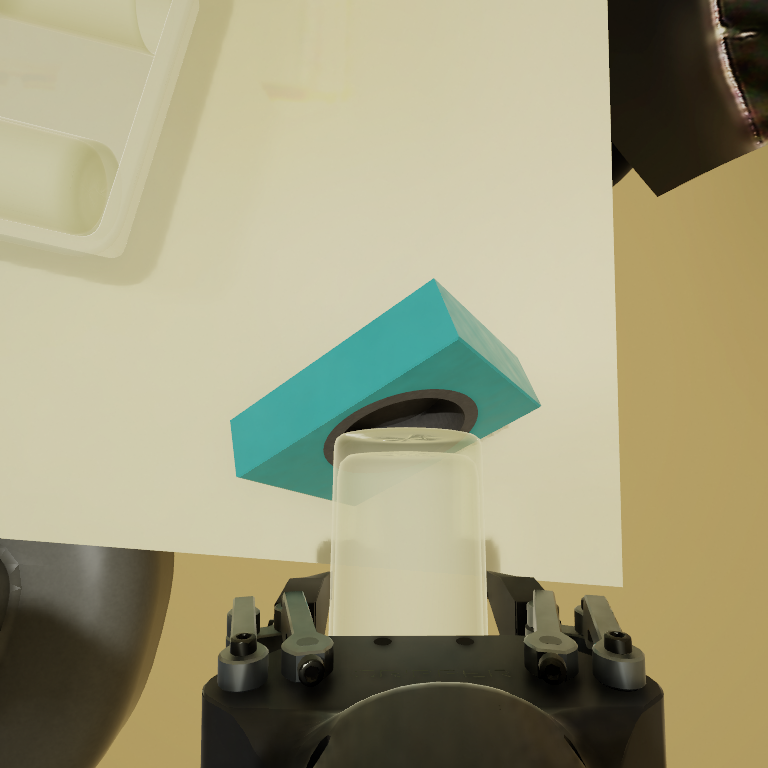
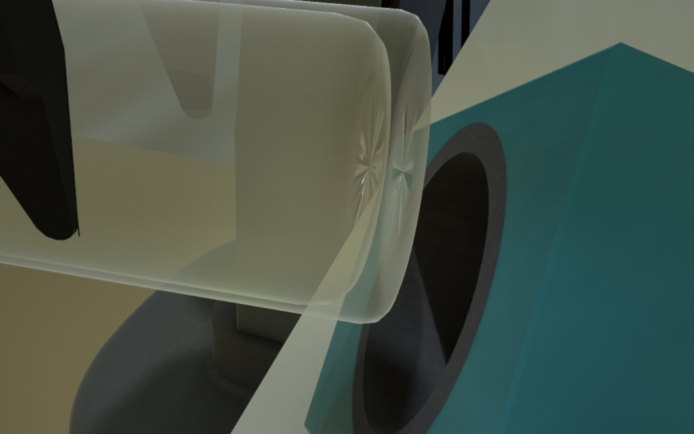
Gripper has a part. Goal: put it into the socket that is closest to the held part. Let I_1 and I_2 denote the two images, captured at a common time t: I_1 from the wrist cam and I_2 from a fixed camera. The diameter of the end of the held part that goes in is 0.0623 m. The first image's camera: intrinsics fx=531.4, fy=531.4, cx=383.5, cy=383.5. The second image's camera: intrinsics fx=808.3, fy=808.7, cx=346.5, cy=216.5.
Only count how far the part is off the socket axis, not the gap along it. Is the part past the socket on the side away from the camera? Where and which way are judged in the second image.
No
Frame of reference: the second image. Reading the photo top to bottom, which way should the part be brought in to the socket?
Toward the bottom
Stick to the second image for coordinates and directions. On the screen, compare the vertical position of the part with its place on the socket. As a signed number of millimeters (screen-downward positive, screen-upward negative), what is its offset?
-22.4 mm
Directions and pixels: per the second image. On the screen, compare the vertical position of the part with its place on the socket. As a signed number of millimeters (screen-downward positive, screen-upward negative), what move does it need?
+22.4 mm
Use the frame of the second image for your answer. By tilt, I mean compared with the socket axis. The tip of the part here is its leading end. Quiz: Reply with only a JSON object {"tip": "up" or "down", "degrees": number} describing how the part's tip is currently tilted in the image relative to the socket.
{"tip": "up", "degrees": 11}
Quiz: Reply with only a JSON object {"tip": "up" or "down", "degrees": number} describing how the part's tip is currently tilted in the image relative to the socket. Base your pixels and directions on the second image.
{"tip": "up", "degrees": 11}
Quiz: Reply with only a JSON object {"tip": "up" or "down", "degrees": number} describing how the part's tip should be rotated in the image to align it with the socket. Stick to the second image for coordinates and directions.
{"tip": "down", "degrees": 11}
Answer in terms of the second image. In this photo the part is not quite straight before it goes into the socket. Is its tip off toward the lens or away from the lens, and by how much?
Toward the lens, 23°
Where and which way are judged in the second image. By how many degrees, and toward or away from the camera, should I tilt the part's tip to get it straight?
23 degrees, away from the camera.
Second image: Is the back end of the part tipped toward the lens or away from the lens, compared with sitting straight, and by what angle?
Away from the lens, 23°
